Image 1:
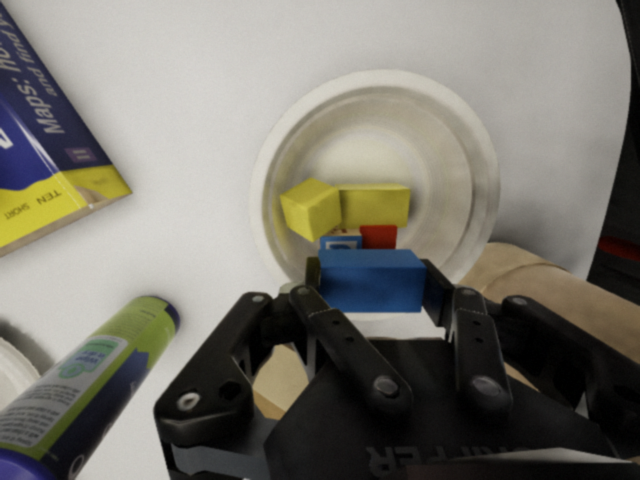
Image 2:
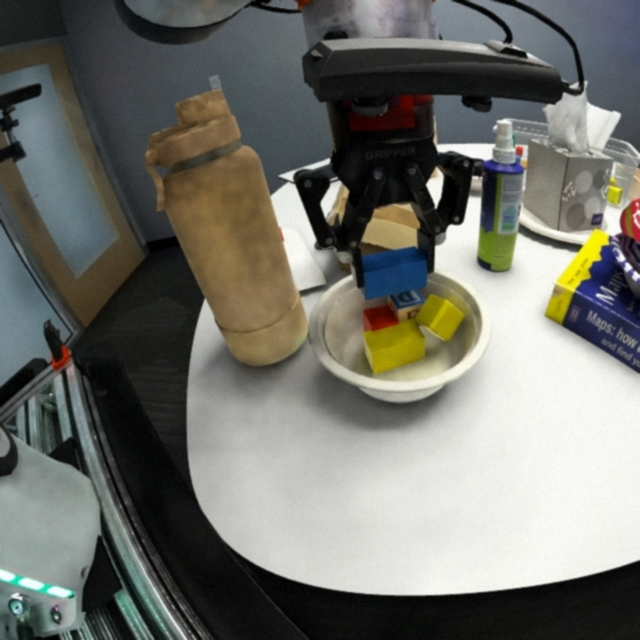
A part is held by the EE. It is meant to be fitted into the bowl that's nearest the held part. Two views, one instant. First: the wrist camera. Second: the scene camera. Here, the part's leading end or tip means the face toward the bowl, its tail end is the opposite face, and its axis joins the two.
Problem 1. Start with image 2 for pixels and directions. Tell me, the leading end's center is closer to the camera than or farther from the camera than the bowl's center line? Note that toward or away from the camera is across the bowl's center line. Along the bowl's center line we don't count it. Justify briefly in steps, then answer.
Image 2: leading end at (391, 285), bowl at (399, 314)
Image 1: leading end at (363, 269), bowl at (376, 212)
Let g be the gap along the axis, d the offset away from image 2's camera, and s the offset to the right in image 2
s ≈ -5.6 mm
In image 2 it looks 26.5 mm out along the axis: 0.75 g + 0.66 d + 0.01 s = 26.5
In image 1 it looks 32.0 mm across the axis (down is positive): 0.93 d + 0.37 s = 32.0
Solving: g = 3.2 mm, d = 36.6 mm
So: farther

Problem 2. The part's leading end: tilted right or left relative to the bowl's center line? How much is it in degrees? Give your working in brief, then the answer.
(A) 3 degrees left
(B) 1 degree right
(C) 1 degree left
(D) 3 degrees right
Leading end at (391, 285)
20 mm back along its center line: (391, 266)
If it were straight, that would be at (390, 267)
The difference has a component of 1.1 px right
At about 1.13 px/mm, that's 1.1 / 1.13 = 1.0 mm
Its tail end leans asin(1.0 / 20) = 3° that way, so its leading end points left
So: A

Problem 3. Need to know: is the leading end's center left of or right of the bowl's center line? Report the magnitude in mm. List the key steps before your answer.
Leading end at (391, 285), bowl at (399, 314)
Gap along the axis ≈ 3.1 mm
Pushed straight in, it lands at (391, 288)
Its miss has a component of 6.4 px left
Scale that way ≈ 1.13 px/mm
Offset = 6.4 / 1.13 = 5.7 mm
So: 5.7 mm left
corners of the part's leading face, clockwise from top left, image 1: (318, 248), (411, 248), (406, 288), (318, 288)
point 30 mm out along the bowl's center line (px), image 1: (390, 225)
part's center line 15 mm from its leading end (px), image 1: (367, 279)
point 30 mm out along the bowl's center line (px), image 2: (398, 285)
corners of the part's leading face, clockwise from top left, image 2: (356, 283), (414, 271), (426, 287), (365, 301)
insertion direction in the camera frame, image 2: [0.19, 0.74, 0.65]
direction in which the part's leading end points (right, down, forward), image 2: [0.14, 0.75, 0.64]
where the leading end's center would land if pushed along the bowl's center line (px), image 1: (362, 267)

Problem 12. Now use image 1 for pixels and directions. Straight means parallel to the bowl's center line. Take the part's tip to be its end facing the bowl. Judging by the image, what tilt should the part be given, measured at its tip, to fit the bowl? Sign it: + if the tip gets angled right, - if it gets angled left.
-3°

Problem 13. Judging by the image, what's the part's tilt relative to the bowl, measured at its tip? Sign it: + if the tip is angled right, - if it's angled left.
3°
